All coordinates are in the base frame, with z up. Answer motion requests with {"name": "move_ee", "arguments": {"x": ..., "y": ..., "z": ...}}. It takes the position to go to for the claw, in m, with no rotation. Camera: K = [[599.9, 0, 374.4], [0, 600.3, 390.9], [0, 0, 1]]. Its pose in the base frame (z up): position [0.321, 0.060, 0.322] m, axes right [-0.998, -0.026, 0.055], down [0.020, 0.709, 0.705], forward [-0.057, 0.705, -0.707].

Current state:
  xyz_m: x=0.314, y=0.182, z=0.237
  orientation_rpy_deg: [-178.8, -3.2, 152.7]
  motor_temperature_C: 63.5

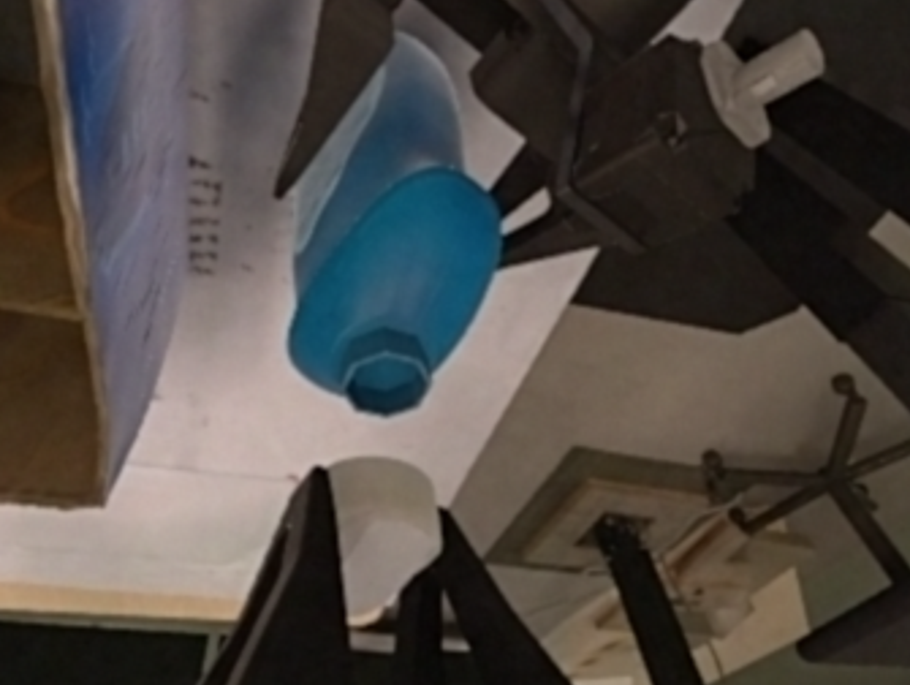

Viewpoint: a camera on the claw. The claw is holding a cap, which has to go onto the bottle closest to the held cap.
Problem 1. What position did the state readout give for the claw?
x=0.314, y=0.182, z=0.237
